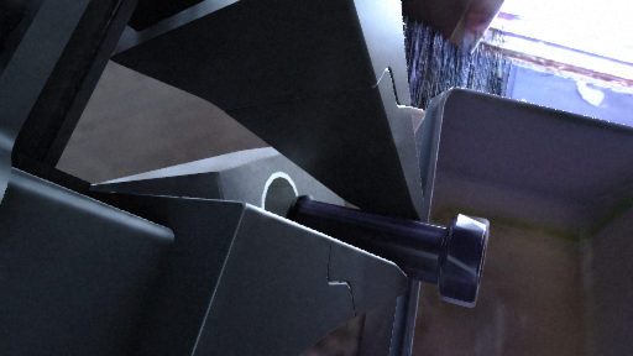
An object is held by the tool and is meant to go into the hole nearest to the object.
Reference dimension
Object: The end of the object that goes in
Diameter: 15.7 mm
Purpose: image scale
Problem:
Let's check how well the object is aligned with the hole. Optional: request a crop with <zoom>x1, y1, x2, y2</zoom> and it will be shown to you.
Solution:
<zoom>240, 26, 570, 356</zoom>
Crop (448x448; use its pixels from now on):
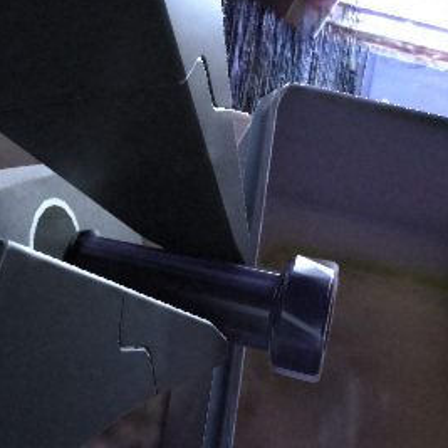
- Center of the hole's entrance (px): (58, 252)
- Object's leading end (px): (76, 268)
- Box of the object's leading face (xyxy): [56, 228, 95, 308]
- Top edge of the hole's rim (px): (55, 204)
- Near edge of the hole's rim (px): (32, 252)
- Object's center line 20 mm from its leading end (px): (176, 290)
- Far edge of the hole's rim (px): (80, 251)
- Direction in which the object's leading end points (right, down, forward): [-0.90, -0.15, 0.40]
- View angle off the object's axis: 65°
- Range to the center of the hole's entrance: 11.8 cm
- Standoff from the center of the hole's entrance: 3 mm
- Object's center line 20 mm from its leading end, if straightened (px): (176, 263)
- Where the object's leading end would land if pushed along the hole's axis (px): (63, 268)
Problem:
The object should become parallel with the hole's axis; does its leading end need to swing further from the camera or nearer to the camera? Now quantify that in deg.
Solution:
Further, 1°
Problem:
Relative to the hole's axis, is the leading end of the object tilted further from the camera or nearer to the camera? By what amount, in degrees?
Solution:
Nearer, 1°
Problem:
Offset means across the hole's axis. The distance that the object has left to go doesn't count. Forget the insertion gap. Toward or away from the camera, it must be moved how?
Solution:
Toward the camera
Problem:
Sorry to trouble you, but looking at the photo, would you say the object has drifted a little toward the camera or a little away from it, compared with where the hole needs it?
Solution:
away
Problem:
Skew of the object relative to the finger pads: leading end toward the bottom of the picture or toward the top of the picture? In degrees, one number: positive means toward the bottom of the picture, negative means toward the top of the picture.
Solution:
0
